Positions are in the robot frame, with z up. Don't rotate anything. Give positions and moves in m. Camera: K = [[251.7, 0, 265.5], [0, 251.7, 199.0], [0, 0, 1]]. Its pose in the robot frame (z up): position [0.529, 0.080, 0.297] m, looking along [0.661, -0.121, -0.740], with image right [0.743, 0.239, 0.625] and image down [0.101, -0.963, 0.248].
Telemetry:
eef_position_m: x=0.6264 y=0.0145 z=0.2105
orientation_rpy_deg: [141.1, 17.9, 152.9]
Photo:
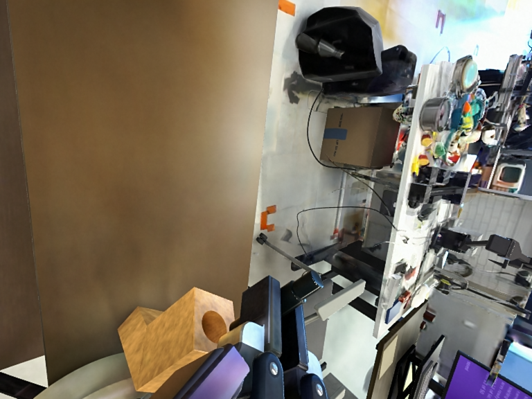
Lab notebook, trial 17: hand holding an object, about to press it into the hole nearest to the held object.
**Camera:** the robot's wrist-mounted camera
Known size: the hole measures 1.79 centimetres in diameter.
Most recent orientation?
[141.1, 17.9, 152.9]
